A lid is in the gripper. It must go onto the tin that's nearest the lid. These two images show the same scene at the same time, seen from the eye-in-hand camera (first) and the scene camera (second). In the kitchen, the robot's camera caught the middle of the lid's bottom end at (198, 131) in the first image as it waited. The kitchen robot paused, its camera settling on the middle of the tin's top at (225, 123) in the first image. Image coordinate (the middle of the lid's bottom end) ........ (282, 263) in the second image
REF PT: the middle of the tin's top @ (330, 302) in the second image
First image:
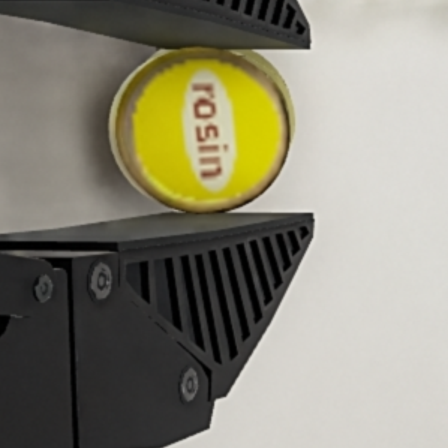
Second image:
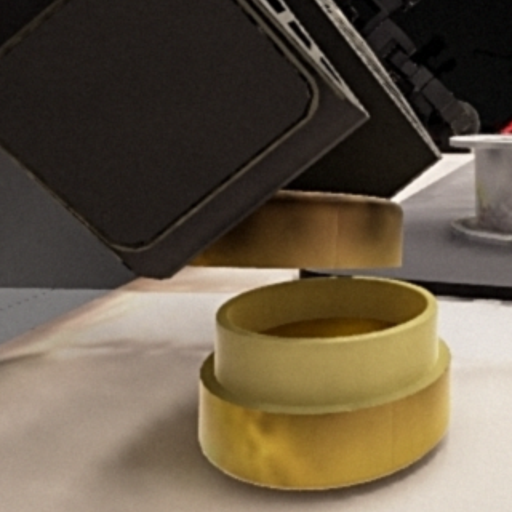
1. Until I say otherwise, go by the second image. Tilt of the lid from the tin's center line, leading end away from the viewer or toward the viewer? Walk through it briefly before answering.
If it were straight, the lid would be seen about 77° from end-on
It's seen about 88° from end-on
Its back end leans 88 - 77 = 11° away from the viewer, so its leading end points toward the viewer
=> Toward
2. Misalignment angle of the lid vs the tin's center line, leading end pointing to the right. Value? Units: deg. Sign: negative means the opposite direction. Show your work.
Leading end at (282, 263)
10 mm back along its center line: (289, 183)
If it were straight, that would be at (283, 183)
The difference has a component of 5.0 px to the right
At about 8.02 px/mm, that's 5.0 / 8.02 = 0.6 mm
Its back end leans asin(0.6 / 10) = 3° that way, so its leading end points to the left
=> -3
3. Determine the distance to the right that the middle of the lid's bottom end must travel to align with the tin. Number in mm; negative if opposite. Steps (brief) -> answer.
Leading end at (282, 263), tin at (330, 302)
Gap along the axis ≈ 4.7 mm
Pushed straight on, it lands at (282, 300)
Its miss has a component of 48.2 px to the left
Scale that way ≈ 8.19 px/mm
Offset = 48.2 / 8.19 = 5.9 mm
=> +5.9
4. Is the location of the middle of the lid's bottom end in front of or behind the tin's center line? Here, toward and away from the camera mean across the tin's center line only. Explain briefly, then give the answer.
The second image: leading end at (282, 263), tin at (330, 302)
The first image: leading end at (198, 131), tin at (225, 123)
Let g be the gap along the axis, d the offset away from the second image's camera, and s the offset to the right in the second image
s ≈ -5.9 mm
In the second image it looks 5.0 mm out along the axis: 0.96 g + 0.28 d + 0.01 s = 5.0
In the first image it looks -3.2 mm out along the axis: 0.31 g - 0.81 d + 0.5 s = -3.2
Solving: g = 4.7 mm, d = 2.1 mm
=> Behind
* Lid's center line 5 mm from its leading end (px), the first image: (204, 131)
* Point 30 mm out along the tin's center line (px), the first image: (274, 153)
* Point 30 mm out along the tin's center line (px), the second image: (332, 62)
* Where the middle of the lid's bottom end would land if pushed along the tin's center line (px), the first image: (191, 126)
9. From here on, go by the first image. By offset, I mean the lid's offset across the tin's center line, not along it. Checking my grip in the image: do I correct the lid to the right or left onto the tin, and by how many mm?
Right, 6.2 mm
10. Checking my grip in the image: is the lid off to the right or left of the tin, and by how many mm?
Left, 6.2 mm
